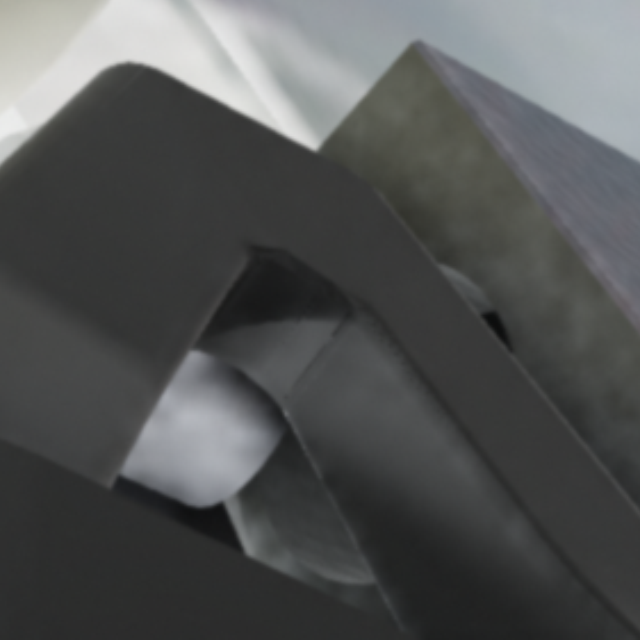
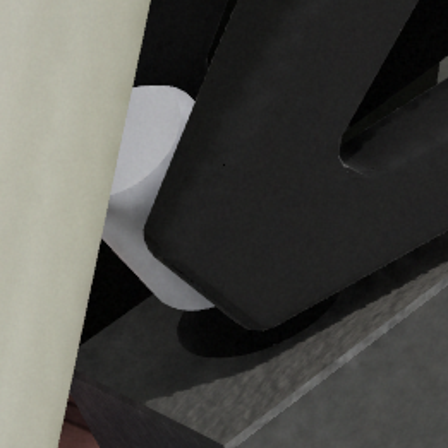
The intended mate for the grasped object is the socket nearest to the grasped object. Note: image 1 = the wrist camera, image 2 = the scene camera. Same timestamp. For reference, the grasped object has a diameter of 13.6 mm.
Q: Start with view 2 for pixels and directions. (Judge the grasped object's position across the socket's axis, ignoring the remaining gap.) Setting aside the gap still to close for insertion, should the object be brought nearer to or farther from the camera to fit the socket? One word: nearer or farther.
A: farther
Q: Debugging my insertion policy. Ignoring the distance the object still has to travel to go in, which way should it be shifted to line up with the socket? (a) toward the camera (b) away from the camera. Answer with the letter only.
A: b
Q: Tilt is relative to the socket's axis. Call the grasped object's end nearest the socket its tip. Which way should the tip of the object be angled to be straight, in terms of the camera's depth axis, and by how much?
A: Toward the camera, 15.9°
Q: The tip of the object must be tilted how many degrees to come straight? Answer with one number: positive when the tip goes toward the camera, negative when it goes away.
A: +15.9°
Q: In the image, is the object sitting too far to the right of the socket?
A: No
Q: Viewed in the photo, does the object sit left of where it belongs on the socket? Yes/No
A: Yes
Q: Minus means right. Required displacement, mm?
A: -1.2 mm
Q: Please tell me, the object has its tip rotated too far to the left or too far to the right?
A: Too far to the right.
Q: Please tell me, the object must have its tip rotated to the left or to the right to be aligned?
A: To the left.
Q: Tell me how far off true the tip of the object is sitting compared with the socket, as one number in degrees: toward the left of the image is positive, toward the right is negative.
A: -13.5°
